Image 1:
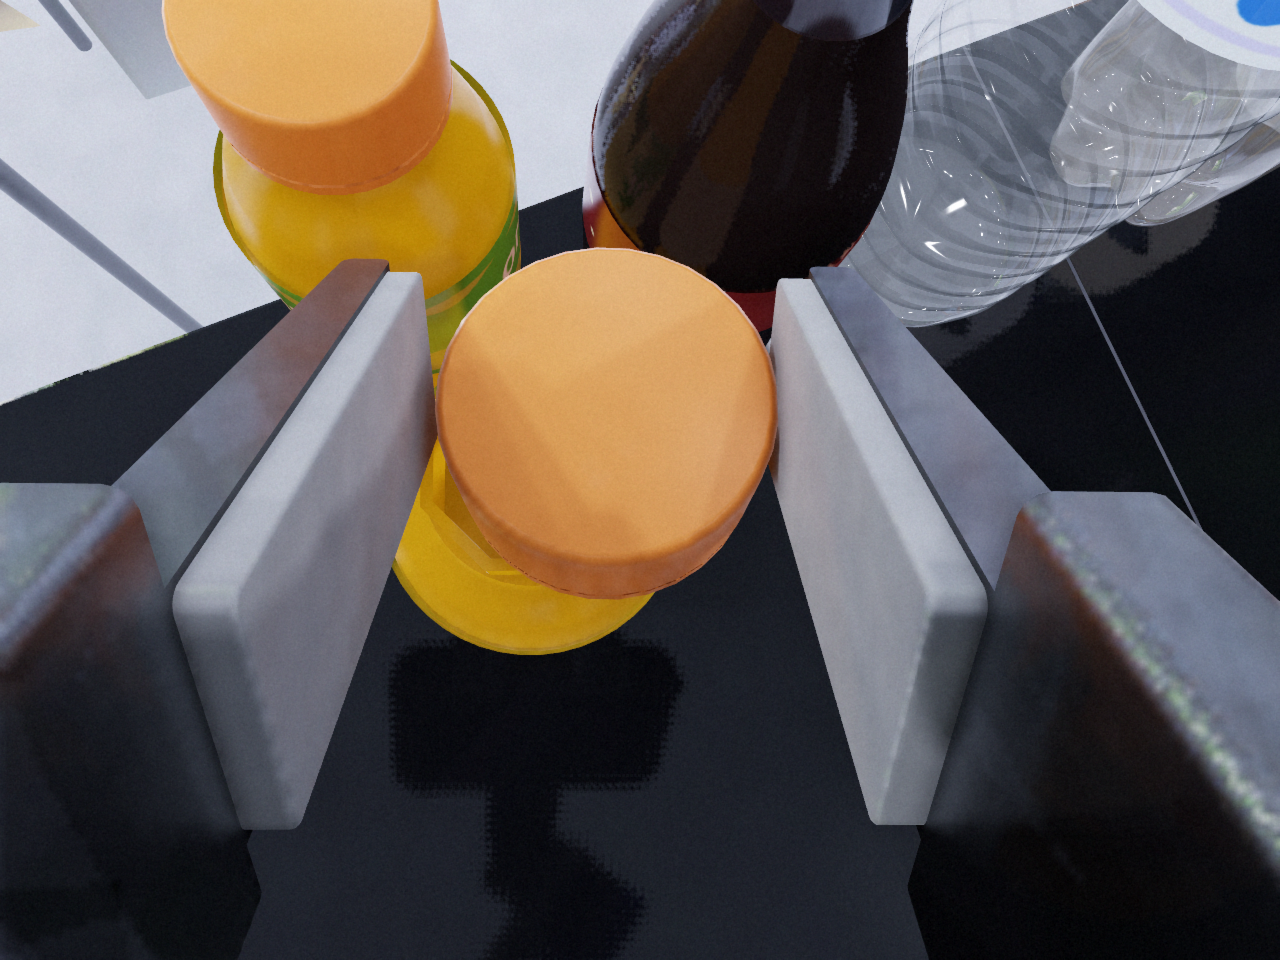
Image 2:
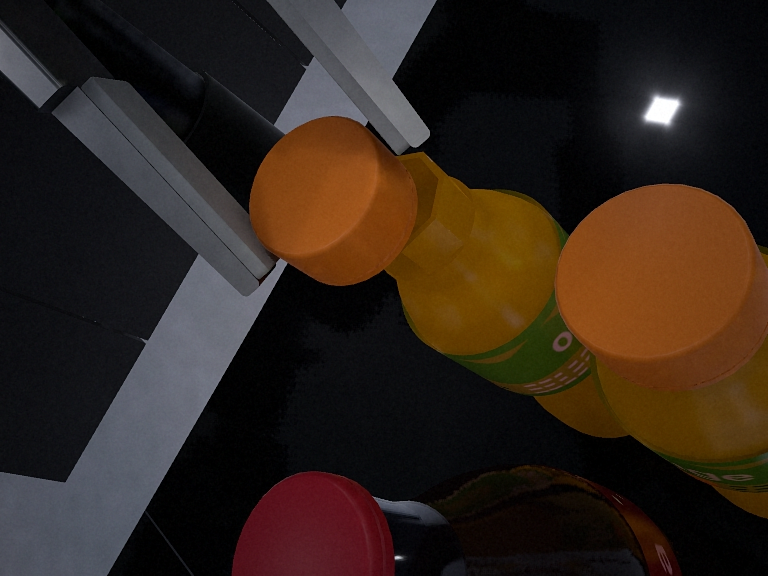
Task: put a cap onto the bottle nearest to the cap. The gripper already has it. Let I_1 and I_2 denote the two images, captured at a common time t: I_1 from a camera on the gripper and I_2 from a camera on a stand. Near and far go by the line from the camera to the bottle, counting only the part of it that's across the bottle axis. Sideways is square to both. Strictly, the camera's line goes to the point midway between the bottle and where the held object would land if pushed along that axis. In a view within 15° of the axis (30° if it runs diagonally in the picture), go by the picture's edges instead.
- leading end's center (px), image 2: x=352, y=217
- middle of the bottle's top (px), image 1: x=531, y=461
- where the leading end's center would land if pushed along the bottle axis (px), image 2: x=367, y=228
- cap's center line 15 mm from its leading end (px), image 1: x=608, y=404
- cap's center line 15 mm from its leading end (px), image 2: x=316, y=189
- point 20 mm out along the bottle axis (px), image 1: x=529, y=427
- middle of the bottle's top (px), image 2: x=393, y=203
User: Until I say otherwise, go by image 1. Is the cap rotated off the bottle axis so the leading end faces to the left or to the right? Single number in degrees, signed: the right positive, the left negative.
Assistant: 4
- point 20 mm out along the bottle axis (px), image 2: x=338, y=158
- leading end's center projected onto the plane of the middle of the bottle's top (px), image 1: x=604, y=462
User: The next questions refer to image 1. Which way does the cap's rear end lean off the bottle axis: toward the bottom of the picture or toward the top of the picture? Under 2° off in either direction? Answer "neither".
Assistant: up
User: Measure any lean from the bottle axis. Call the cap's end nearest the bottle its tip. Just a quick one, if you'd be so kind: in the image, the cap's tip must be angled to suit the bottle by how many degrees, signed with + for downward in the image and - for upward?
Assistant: -9°
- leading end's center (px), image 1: x=607, y=455
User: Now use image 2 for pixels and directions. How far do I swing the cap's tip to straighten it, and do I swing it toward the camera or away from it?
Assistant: 10°, toward the camera
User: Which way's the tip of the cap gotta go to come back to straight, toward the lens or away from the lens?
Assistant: Toward
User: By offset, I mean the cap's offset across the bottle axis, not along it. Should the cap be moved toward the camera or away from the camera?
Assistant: toward the camera
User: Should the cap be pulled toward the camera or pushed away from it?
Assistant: pulled
